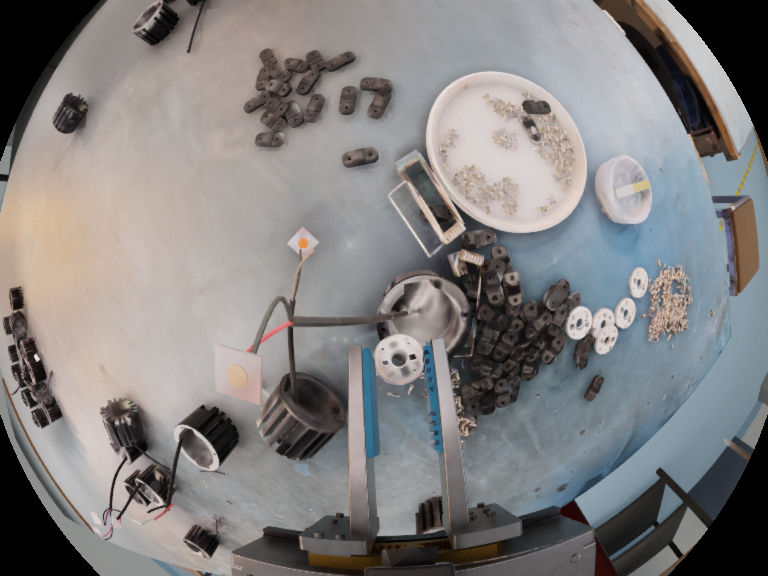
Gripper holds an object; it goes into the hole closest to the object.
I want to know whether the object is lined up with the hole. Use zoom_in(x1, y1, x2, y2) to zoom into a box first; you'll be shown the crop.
zoom_in(280, 210, 490, 420)
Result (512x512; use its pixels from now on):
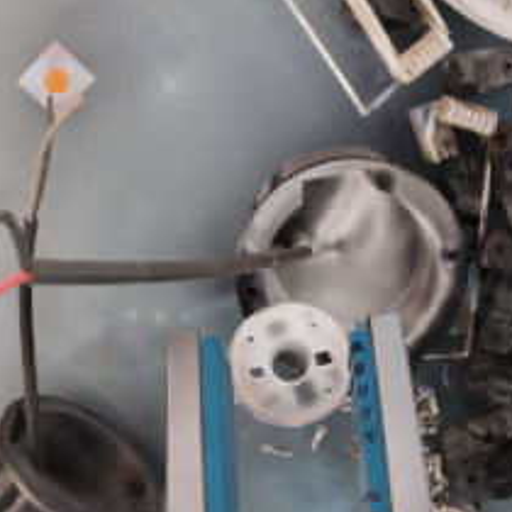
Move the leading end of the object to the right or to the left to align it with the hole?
Right
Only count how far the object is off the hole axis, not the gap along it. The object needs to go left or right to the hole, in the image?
Right
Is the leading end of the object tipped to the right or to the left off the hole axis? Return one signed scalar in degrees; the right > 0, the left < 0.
-1
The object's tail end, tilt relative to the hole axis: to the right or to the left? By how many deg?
1 degree right
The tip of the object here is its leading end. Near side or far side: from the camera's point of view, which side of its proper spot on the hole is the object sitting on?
Far side
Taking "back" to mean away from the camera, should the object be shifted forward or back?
forward
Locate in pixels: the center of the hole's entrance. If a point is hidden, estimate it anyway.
(353, 275)
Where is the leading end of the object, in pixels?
(289, 364)
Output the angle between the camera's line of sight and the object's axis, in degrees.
16
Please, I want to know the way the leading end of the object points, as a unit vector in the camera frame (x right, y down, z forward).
[0.05, -0.02, 1.00]
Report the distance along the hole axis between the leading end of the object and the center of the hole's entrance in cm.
1.09 cm
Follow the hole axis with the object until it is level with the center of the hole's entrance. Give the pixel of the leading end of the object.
(290, 345)
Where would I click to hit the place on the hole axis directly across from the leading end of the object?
(358, 289)
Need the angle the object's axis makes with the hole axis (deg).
7
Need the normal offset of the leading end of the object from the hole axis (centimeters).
2.08
